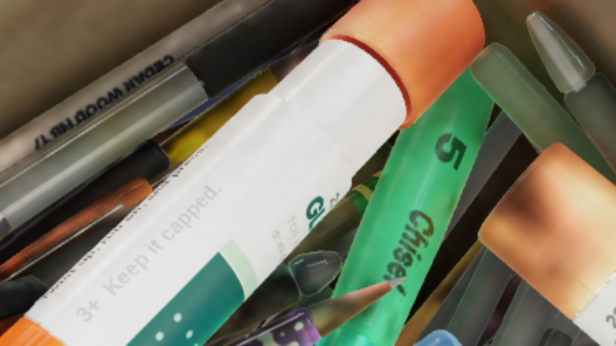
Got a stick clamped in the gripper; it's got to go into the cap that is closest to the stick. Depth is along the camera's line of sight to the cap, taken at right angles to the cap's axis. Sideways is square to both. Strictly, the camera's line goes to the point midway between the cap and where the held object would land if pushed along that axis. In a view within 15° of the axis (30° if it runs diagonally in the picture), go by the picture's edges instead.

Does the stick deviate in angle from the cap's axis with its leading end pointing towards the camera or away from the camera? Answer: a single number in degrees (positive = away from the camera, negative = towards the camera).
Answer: 0

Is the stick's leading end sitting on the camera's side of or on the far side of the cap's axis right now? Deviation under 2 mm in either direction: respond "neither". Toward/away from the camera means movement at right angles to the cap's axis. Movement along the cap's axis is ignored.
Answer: neither

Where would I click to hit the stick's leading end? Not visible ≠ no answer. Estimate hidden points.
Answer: [360, 84]

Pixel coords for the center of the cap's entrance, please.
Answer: [365, 81]

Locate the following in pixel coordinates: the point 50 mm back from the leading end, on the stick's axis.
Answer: [192, 252]

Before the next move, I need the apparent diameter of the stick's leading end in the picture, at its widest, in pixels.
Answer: 114 px

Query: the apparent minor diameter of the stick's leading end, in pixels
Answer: 54 px

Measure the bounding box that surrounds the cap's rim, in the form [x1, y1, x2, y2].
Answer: [321, 35, 412, 126]

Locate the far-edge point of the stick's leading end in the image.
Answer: [342, 102]

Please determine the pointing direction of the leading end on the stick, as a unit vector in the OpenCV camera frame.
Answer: [0.62, -0.64, 0.45]

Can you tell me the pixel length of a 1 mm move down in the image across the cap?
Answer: 4.8

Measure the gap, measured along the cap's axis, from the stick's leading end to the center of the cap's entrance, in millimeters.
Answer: 2.2 mm

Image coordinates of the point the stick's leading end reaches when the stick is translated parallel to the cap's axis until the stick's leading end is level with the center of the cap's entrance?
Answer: [367, 78]
